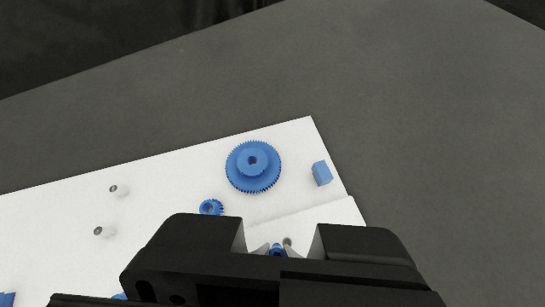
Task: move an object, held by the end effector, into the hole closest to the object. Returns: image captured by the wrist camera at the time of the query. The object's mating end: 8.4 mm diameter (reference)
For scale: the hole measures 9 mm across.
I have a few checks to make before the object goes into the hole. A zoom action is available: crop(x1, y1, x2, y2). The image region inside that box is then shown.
crop(220, 200, 320, 300)
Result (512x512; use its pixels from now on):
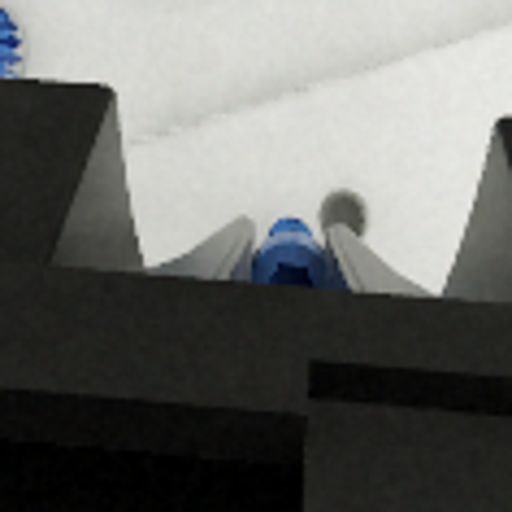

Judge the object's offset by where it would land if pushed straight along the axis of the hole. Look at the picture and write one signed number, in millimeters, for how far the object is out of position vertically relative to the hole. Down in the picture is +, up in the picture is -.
+3.9 mm

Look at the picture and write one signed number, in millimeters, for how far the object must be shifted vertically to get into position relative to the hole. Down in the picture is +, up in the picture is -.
-3.9 mm

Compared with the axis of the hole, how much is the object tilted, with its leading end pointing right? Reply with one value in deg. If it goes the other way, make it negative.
+1

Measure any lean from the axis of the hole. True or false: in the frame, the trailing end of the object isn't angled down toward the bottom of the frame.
False

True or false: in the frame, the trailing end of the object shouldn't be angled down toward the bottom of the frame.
True

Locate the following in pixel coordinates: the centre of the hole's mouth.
(344, 216)

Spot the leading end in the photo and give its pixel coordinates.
(290, 241)

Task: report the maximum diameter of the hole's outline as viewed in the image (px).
56 px

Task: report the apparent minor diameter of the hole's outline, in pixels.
50 px

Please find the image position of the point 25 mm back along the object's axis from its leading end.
(287, 280)

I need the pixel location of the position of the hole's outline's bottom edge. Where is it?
(345, 245)

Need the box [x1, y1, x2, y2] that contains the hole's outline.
[318, 189, 369, 245]

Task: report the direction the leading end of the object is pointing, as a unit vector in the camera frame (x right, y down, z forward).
[0.04, 0.24, 0.97]

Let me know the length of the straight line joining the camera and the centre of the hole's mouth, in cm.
19.4 cm

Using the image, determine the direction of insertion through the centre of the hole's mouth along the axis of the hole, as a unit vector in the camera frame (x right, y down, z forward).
[0.02, 0.44, 0.90]

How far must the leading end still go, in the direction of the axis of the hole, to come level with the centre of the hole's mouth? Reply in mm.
Can't tell exactly from nearly end-on: roughly 0 to 14 mm. A side view would settle it.

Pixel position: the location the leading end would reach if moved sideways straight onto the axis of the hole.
(344, 216)

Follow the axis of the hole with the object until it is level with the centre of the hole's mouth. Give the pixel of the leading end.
(290, 241)
